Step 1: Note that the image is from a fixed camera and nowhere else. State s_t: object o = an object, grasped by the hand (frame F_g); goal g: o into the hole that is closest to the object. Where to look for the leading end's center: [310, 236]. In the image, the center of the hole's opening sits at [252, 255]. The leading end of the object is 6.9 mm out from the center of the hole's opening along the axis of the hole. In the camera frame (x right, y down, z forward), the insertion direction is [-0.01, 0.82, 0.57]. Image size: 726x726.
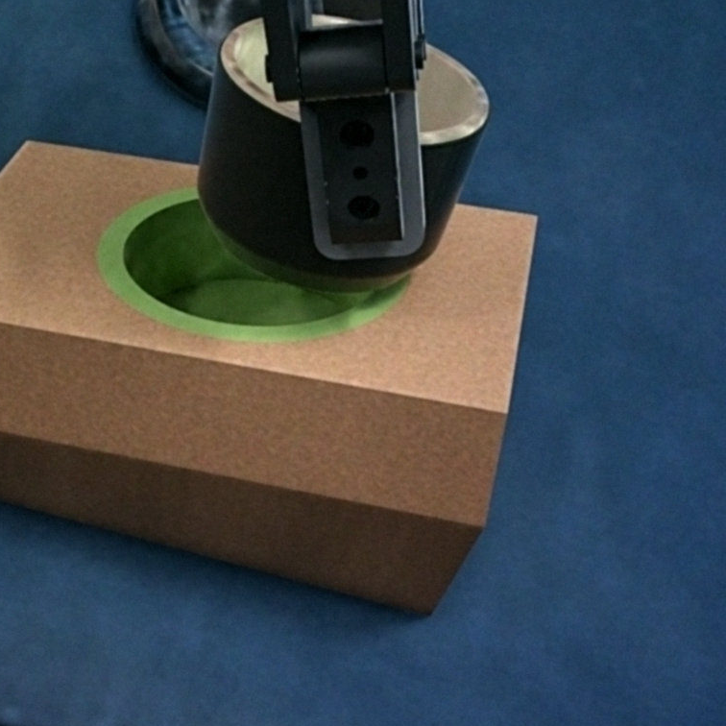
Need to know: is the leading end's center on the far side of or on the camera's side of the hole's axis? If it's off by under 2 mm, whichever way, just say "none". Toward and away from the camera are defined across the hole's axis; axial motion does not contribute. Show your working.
Leading end at [310, 236], hole at [252, 255]
Gap along the axis ≈ 6.9 mm
Pushed straight in, it lands at [307, 261]
Its miss has a component of 2.2 px towards the camera
Scale that way ≈ 2.15 px/mm
Offset = 2.2 / 2.15 = 1.0 mm
Final answer: none

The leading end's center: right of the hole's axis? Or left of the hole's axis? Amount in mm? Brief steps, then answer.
Leading end at [310, 236], hole at [252, 255]
Gap along the axis ≈ 6.9 mm
Pushed straight in, it lands at [307, 261]
Its miss has a component of 55.5 px right
Scale that way ≈ 4.29 px/mm
Offset = 55.5 / 4.29 = 12.9 mm
Final answer: Right, 12.9 mm

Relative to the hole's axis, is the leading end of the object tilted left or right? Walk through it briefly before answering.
Leading end at [310, 236]
10 mm back along its center line: [320, 198]
If it were straight, that would be at [314, 197]
The difference has a component of 6.8 px right
At about 4.44 px/mm, that's 6.8 / 4.44 = 1.5 mm
Its back end leans asin(1.5 / 10) = 9° that way, so its leading end points left
Final answer: Left

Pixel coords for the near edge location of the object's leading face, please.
[307, 292]

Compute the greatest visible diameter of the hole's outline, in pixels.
261 px

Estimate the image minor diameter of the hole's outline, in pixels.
131 px

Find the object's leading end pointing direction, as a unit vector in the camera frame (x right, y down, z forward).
[-0.16, 0.79, 0.59]

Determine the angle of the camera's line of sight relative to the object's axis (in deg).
61°
